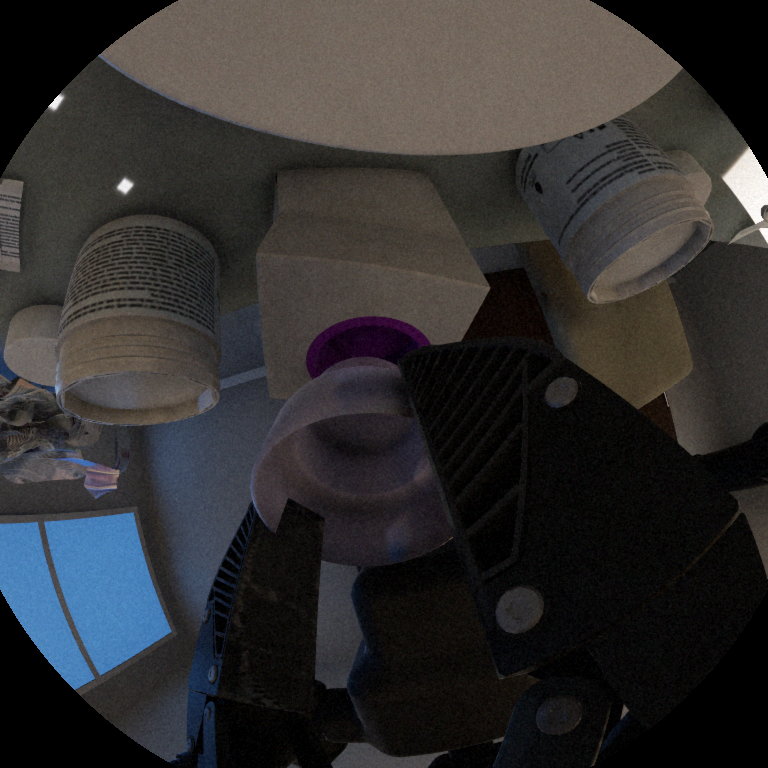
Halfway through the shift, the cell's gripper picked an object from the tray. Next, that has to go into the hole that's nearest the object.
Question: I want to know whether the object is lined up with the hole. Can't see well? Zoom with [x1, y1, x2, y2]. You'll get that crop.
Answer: [200, 270, 510, 580]
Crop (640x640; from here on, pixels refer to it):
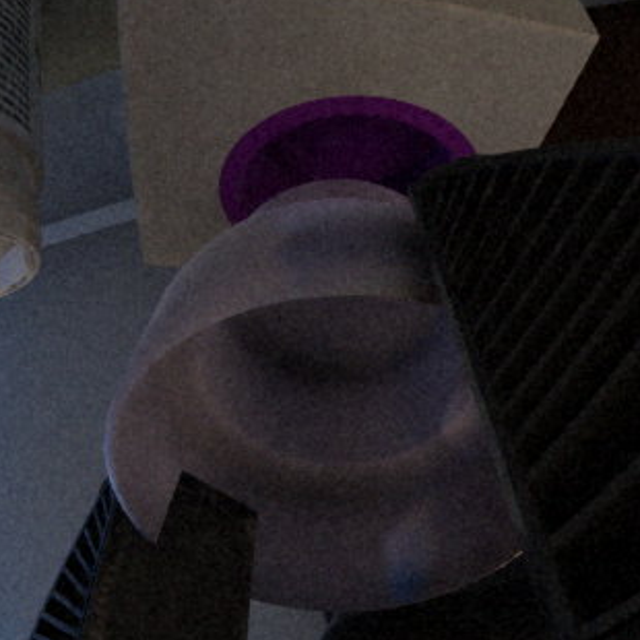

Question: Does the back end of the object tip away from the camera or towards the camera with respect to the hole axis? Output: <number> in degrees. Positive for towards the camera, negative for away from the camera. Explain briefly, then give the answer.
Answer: If it were straight, the object would be seen about 58° from end-on
It's seen about 30° from end-on
Its back end leans 58 - 30 = 28° towards the camera, so its leading end points away from the camera
Answer: 28

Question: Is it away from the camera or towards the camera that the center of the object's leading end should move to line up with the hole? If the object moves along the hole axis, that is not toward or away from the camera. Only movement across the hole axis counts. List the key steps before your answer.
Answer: Leading end at (339, 282), hole at (351, 196)
Gap along the axis ≈ 18.8 mm
Pushed straight in, it lands at (336, 210)
Its miss has a component of 12.6 px away from the camera
Scale that way ≈ 2.93 px/mm
Offset = 12.6 / 2.93 = 4.3 mm
Answer: towards

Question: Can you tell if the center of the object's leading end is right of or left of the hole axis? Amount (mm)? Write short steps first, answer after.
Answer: Leading end at (339, 282), hole at (351, 196)
Gap along the axis ≈ 18.8 mm
Pushed straight in, it lands at (336, 210)
Its miss has a component of 15.2 px left
Scale that way ≈ 4.6 px/mm
Offset = 15.2 / 4.6 = 3.3 mm
Answer: left, 3.3 mm
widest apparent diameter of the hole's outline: 220 px
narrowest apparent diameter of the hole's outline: 144 px
